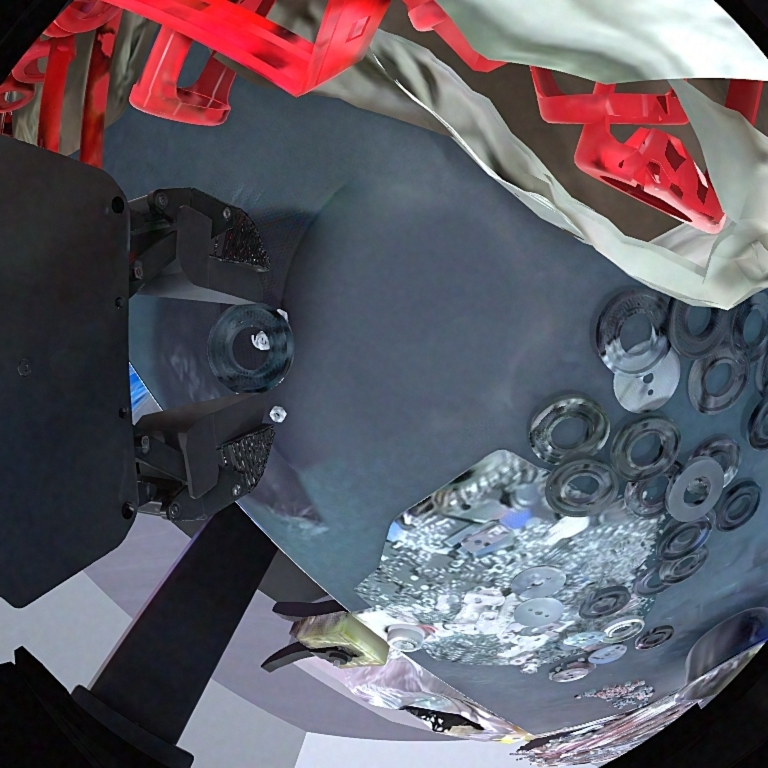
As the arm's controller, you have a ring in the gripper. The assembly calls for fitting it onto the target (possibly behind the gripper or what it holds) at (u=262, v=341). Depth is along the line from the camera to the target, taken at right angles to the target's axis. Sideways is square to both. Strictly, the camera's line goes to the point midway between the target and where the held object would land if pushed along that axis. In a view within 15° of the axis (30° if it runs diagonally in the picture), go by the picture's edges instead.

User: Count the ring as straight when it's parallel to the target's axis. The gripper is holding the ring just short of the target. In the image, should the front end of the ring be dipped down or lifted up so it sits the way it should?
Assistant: up
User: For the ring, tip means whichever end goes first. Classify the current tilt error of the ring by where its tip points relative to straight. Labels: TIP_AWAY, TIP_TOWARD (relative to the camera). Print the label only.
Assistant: TIP_AWAY
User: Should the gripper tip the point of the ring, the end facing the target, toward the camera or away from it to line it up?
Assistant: Toward the camera
